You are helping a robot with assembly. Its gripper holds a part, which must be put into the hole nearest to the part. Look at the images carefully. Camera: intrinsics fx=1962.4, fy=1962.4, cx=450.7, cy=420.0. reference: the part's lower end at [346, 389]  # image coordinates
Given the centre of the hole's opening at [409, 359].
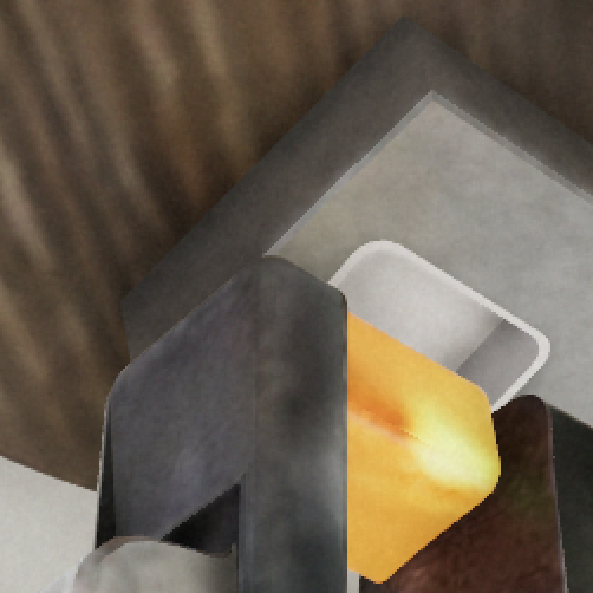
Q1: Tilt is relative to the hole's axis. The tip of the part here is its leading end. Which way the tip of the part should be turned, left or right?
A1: It should be turned to the left.

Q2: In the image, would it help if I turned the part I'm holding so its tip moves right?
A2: No

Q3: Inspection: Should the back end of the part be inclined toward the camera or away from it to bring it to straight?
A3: The back end should be inclined 2° toward the camera.

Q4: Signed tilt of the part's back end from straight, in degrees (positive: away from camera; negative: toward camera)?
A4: +2°

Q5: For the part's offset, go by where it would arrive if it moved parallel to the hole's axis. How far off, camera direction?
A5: 11.5 mm too close to the camera.

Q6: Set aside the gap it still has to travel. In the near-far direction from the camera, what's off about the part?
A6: It's too near the camera.
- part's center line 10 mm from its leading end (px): [365, 484]
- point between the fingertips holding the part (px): [364, 410]
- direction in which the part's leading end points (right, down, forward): [-0.19, -0.75, 0.63]
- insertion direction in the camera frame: [-0.23, -0.72, 0.66]
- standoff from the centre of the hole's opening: 11.9 mm
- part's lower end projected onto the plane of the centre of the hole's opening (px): [318, 289]
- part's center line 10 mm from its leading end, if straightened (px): [371, 480]
